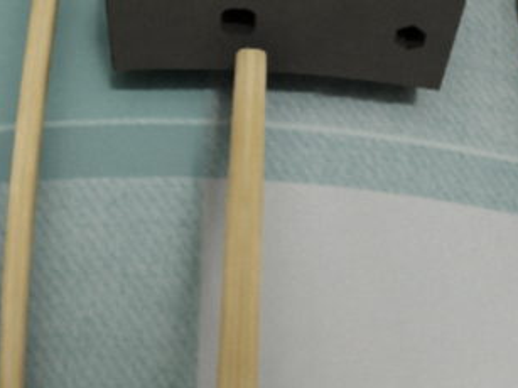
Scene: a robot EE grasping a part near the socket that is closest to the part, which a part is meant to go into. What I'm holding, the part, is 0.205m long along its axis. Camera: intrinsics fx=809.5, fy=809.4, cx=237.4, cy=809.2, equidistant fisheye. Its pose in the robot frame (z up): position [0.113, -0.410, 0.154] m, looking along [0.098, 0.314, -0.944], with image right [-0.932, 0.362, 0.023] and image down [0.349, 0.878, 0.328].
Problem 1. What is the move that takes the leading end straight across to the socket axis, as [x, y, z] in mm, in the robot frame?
[1.5, -2.9, 4.8]
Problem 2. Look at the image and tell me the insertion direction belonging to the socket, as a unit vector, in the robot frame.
[-0.37, -0.84, -0.39]
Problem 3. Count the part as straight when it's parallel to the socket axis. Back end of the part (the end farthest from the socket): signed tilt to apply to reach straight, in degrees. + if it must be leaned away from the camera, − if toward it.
3°
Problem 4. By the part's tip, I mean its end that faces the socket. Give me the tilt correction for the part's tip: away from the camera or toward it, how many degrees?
Toward the camera, 3°
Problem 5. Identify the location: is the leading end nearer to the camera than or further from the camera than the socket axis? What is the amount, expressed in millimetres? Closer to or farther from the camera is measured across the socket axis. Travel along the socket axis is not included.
5.2 mm further
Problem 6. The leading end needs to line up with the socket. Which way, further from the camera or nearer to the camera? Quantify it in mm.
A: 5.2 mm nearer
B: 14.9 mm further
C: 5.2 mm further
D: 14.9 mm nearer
A
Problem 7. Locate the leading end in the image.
(251, 58)
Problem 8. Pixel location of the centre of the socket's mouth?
(238, 21)
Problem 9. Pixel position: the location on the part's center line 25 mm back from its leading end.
(247, 131)
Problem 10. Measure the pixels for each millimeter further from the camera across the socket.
4.3
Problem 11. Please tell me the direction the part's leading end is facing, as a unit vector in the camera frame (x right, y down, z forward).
[0.03, -0.99, 0.11]
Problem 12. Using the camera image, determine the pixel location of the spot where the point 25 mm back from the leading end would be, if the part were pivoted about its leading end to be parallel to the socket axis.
(247, 136)
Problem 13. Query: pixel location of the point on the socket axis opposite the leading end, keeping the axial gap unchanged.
(237, 35)
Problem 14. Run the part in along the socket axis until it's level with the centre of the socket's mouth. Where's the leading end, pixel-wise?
(251, 44)
